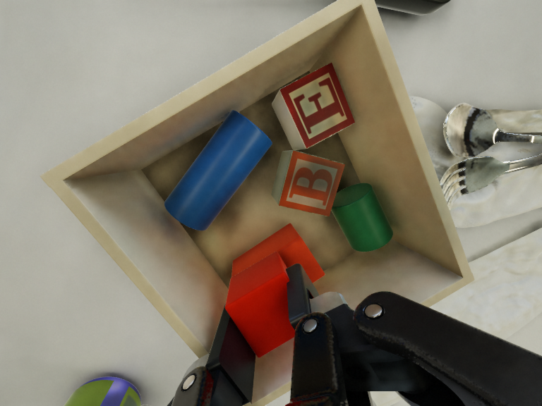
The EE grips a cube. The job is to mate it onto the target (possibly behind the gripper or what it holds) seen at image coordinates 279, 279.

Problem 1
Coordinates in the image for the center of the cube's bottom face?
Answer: [266, 284]
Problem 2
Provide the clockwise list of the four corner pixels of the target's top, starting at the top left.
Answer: [230, 284], [301, 237], [326, 275], [259, 319]
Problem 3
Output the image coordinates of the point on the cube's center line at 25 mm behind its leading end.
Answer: [270, 311]
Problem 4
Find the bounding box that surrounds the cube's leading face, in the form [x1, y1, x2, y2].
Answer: [230, 250, 301, 318]
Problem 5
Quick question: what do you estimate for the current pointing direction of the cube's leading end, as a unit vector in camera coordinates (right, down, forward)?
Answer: [-0.09, -0.12, 0.99]
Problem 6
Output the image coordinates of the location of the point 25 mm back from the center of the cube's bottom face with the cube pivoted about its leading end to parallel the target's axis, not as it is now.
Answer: [272, 316]
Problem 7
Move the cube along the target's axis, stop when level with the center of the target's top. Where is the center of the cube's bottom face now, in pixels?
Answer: [266, 283]
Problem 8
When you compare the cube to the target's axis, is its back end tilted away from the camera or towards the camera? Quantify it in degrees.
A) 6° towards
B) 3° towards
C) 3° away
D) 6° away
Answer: A
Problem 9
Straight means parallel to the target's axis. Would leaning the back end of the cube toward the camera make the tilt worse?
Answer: Yes
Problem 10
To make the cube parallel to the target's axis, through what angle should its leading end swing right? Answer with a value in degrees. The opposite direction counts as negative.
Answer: -1
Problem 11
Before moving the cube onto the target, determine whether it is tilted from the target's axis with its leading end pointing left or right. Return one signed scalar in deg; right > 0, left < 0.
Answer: 1
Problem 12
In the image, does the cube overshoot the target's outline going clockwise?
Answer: Yes.
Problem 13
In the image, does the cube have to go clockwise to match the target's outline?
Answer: No.
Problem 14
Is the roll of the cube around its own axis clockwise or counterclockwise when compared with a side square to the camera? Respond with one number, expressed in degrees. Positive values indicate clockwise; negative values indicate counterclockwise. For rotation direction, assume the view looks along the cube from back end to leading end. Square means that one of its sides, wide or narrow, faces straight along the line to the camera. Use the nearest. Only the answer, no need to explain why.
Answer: -22
